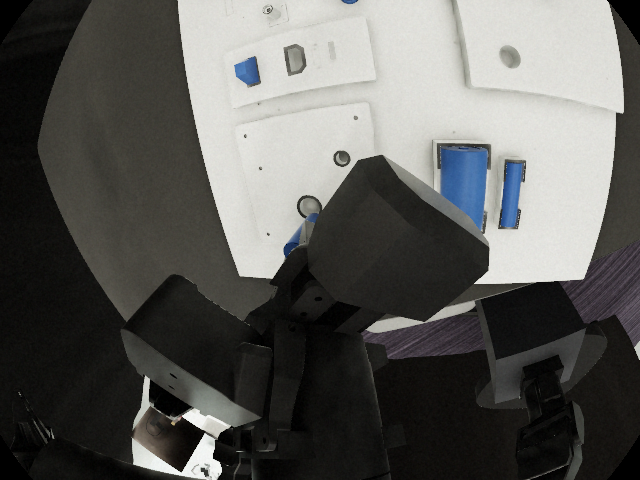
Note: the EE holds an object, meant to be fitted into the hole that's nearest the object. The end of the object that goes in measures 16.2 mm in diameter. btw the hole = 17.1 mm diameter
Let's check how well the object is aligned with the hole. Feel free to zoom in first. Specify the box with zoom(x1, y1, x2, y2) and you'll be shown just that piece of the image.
zoom(260, 170, 360, 270)
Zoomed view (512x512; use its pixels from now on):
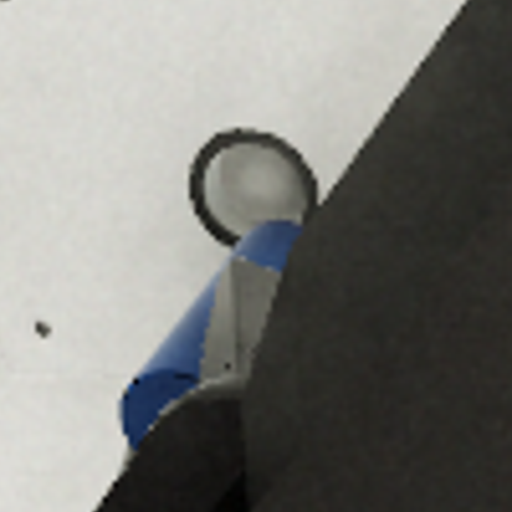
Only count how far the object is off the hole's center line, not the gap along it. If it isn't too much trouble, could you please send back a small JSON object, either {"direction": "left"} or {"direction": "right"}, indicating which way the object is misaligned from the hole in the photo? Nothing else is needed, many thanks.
{"direction": "right"}
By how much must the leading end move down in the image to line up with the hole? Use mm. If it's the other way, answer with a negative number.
-10.3
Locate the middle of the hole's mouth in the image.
(253, 194)
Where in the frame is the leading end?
(284, 264)
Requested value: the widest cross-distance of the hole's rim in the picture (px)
107 px
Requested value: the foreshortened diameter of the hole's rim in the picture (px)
94 px
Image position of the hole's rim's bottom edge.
(254, 243)
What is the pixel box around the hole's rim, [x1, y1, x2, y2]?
[202, 143, 305, 243]
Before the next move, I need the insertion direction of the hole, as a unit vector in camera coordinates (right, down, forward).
[0.28, -0.47, 0.84]
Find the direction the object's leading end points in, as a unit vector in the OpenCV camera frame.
[0.27, -0.47, 0.84]
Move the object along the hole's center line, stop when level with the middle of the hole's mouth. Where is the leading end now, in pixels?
(290, 257)
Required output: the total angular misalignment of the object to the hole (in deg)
0°
